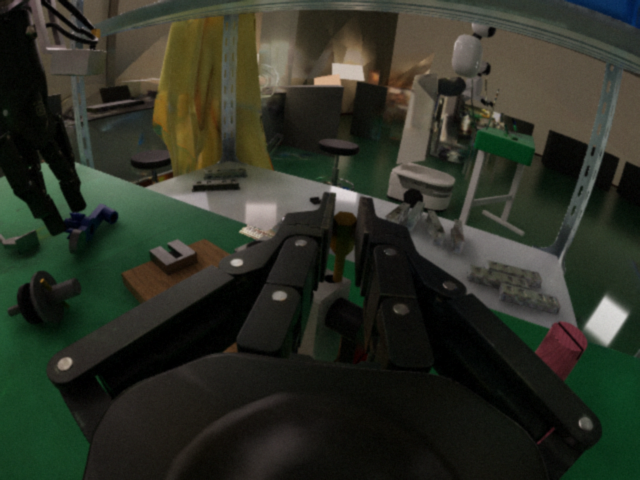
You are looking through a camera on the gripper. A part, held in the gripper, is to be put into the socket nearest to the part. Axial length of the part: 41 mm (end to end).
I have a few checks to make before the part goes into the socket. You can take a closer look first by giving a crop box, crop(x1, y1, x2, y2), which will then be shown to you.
crop(290, 220, 390, 320)
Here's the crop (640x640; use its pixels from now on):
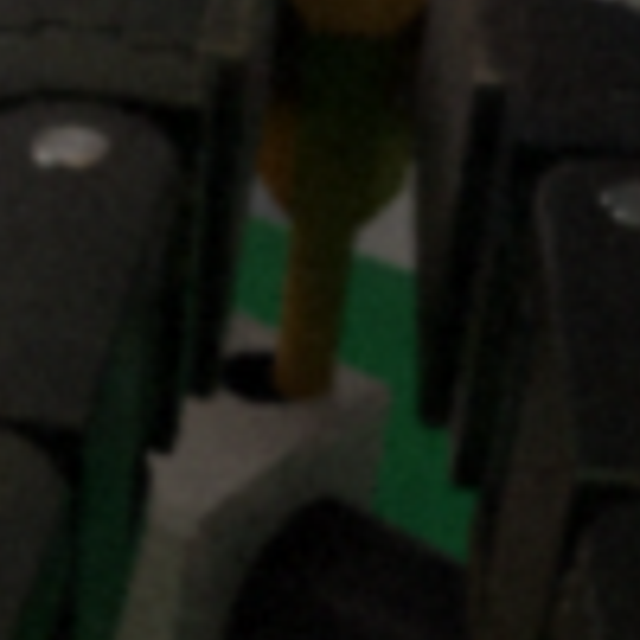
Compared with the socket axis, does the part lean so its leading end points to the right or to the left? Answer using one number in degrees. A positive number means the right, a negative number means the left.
1
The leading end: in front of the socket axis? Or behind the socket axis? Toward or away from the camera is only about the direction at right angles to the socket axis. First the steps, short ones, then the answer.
Leading end at (302, 385), socket at (263, 377)
Gap along the axis ≈ 0.9 mm
Pushed straight in, it lands at (301, 394)
Its miss has a component of 11.2 px toward the viewer
Scale that way ≈ 6.85 px/mm
Offset = 11.2 / 6.85 = 1.6 mm
Answer: In front
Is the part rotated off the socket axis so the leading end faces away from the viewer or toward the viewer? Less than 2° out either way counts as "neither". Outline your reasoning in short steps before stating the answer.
Leading end at (302, 385)
30 mm back along its center line: (339, 109)
If it were straight, that would be at (351, 57)
The difference has a component of 42.3 px toward the viewer
At about 5.99 px/mm, that's 42.3 / 5.99 = 7.1 mm
Its top leans asin(7.1 / 30) = 14° that way, so its leading end points away from the viewer
Answer: Away
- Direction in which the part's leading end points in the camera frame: [-0.05, 0.75, 0.66]
